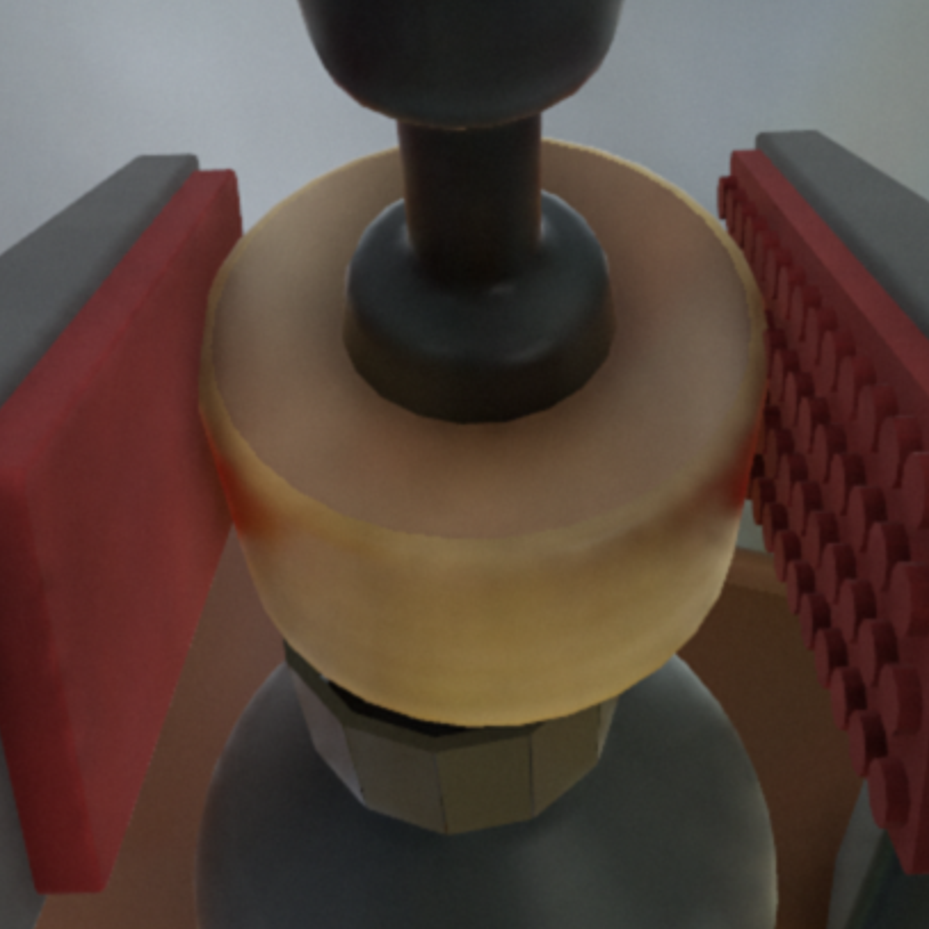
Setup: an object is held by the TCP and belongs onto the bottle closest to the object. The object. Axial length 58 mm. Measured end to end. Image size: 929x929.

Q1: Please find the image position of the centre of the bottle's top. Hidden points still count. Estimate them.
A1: x=449, y=590
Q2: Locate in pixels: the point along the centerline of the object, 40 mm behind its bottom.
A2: x=467, y=85
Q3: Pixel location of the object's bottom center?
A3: x=488, y=515
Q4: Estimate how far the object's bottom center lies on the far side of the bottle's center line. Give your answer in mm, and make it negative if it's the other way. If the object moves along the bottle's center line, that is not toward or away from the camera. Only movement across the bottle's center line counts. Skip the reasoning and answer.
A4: -5.2
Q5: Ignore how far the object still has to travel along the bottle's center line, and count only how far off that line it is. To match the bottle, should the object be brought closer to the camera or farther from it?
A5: Farther
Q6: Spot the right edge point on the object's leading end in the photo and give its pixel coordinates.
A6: x=730, y=494
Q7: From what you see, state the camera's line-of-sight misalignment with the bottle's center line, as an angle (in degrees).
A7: 32°
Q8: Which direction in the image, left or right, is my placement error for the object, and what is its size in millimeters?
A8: Right, 3.9 mm
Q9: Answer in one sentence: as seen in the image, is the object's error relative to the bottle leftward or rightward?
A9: Its error is rightward.
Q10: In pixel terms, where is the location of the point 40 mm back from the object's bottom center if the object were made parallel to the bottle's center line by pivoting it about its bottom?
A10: x=458, y=91
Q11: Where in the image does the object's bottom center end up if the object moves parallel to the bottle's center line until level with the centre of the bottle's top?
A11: x=497, y=636
